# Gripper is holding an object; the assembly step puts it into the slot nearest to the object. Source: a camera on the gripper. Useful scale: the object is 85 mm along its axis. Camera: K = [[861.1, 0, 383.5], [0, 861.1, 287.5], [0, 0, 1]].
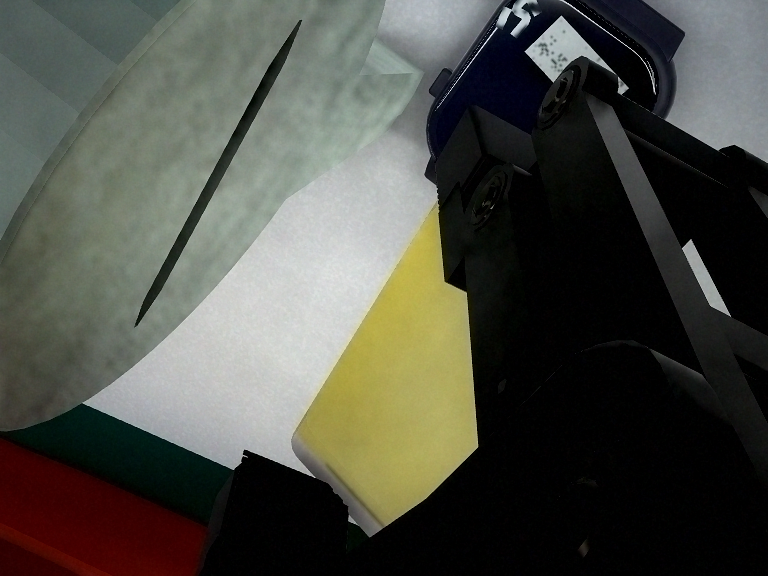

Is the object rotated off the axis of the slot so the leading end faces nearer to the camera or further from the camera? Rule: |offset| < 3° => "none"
further

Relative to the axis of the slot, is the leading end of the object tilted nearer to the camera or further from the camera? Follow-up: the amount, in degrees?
further, 17.8°

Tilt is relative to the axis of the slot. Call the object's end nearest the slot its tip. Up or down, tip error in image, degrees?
Up 6.0°

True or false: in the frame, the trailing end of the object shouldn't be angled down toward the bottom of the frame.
True

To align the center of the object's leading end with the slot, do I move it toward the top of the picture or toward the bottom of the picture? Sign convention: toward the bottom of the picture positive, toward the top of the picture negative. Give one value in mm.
-0.2

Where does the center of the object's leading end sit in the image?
(369, 312)

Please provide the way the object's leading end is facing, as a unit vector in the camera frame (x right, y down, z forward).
[-0.68, -0.63, 0.38]

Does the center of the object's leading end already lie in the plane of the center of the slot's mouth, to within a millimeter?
no

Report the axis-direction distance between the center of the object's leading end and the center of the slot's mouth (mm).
27.9 mm

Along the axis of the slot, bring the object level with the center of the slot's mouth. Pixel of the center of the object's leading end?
(211, 192)
